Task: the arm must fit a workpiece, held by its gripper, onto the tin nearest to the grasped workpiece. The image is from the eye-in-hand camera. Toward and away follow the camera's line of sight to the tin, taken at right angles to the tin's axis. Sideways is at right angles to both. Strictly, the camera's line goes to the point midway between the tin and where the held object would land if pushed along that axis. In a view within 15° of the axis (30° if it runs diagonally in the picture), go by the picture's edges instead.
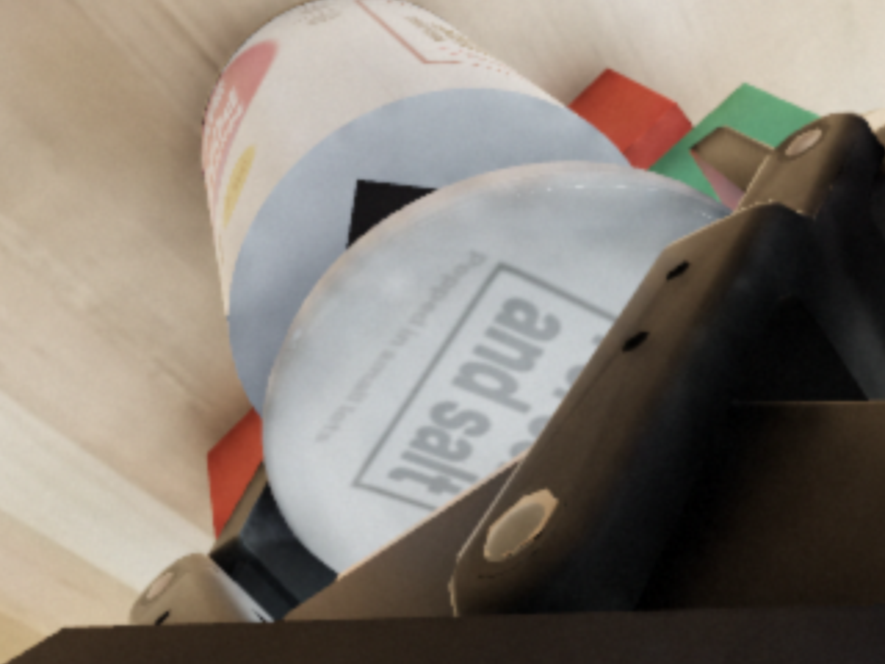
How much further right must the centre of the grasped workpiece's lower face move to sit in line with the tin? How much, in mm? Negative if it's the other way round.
-2.6
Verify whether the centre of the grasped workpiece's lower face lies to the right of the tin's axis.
Yes
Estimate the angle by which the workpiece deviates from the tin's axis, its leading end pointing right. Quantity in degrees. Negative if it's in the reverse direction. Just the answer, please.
10.8
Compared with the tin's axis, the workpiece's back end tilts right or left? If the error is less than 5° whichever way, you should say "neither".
Left
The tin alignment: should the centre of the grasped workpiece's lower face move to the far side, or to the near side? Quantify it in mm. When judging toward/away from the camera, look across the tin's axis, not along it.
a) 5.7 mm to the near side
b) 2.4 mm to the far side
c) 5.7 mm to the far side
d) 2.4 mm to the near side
a
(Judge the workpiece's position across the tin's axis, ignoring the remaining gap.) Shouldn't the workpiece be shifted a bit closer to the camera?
Yes
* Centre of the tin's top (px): [462, 312]
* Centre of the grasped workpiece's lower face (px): [547, 412]
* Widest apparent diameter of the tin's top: 448 px
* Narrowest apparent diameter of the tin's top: 383 px
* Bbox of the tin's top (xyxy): [226, 88, 660, 490]
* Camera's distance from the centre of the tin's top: 14.8 cm
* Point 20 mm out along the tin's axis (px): [500, 371]
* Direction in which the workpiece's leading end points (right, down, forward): [-0.18, -0.55, 0.81]
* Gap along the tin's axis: 27.1 mm
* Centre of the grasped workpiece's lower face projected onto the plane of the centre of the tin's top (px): [490, 327]
